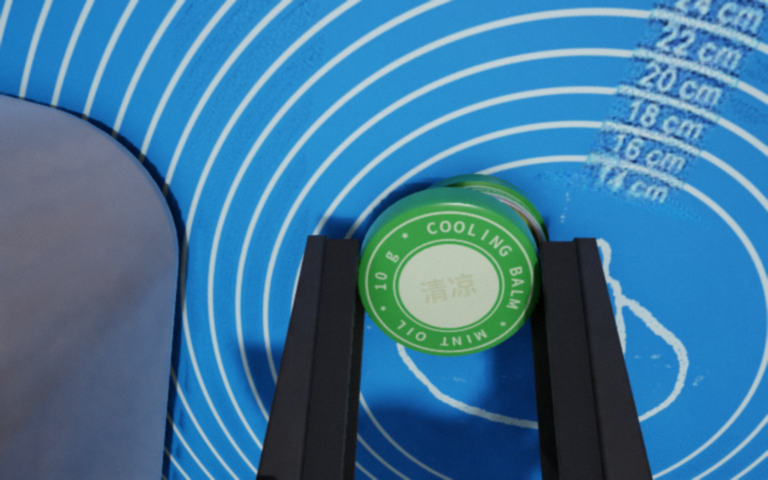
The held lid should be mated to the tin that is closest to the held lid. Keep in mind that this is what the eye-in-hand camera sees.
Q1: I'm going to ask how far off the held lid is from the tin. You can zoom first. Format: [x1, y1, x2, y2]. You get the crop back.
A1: [210, 70, 600, 460]
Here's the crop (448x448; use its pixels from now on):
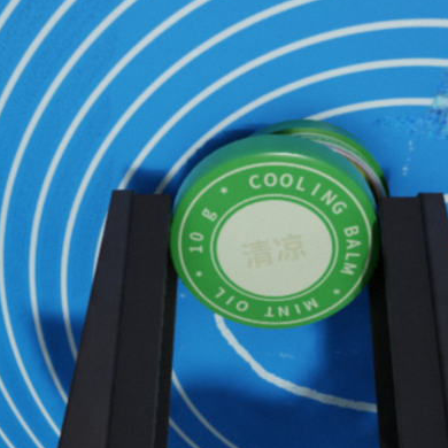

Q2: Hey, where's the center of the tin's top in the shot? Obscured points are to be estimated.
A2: x=302, y=221

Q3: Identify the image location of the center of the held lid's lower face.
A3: x=272, y=228

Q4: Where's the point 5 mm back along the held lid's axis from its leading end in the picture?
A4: x=273, y=240

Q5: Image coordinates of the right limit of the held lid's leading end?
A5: x=377, y=222

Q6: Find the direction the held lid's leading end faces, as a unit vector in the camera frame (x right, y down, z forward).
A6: [0.08, -0.47, 0.88]

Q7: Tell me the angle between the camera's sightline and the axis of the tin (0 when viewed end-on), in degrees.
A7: 27

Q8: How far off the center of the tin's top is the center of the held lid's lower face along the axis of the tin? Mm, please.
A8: 10.9 mm

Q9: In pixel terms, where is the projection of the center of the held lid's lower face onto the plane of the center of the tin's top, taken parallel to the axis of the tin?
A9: x=272, y=207

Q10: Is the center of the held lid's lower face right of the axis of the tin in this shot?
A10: No

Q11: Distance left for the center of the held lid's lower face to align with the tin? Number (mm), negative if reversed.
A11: -6.9

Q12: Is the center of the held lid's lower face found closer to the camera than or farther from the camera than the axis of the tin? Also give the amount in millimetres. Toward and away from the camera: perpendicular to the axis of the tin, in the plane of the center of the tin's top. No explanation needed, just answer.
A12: 4.0 mm closer

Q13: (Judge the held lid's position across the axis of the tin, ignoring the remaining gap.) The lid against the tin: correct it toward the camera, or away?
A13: away

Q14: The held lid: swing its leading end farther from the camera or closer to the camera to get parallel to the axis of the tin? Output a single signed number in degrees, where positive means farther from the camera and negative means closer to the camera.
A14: 4
